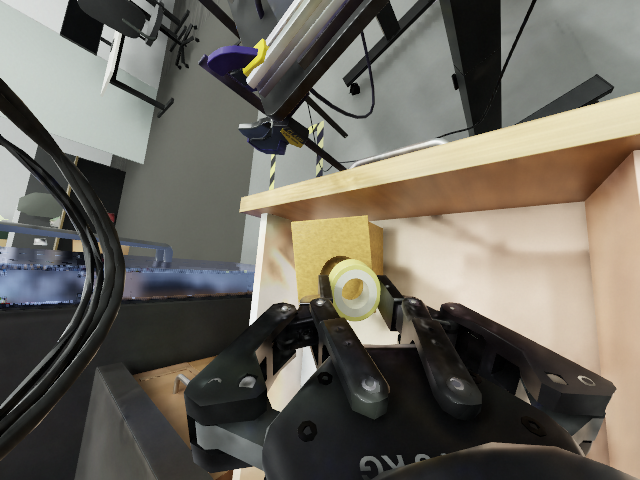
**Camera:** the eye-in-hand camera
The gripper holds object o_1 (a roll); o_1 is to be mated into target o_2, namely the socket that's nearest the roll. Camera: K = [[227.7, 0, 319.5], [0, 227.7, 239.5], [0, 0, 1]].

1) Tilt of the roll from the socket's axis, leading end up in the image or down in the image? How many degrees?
8° up
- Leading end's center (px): [350, 285]
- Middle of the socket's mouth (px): [341, 281]
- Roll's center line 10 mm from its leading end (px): [353, 290]
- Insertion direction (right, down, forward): [-0.07, -0.01, 1.00]
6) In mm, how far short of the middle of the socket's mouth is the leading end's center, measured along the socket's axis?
Can't tell exactly from nearly end-on: about 22 to 43 mm. A side view would settle it.
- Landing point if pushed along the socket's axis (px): [344, 279]
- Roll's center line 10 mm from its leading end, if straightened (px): [353, 288]
